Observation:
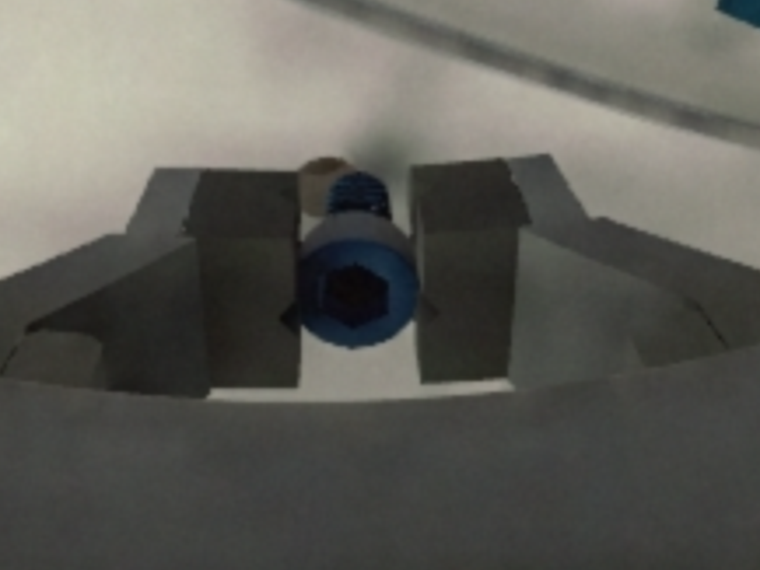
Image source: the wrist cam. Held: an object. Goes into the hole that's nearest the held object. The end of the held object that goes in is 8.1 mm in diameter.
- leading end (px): (358, 199)
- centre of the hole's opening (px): (327, 188)
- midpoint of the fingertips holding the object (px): (354, 219)
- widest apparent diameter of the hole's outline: 70 px
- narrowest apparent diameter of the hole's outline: 60 px
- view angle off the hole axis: 26°
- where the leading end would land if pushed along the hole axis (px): (355, 187)
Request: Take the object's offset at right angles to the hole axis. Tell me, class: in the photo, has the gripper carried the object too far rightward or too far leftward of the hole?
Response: It has carried it too far rightward.
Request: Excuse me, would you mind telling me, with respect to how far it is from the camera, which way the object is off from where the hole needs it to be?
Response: Too far from the camera
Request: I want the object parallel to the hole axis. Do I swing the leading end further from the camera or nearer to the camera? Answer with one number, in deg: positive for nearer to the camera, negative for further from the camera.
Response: 7
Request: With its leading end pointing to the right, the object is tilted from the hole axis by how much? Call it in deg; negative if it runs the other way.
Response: 6
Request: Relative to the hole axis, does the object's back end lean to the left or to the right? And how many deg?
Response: 6° left
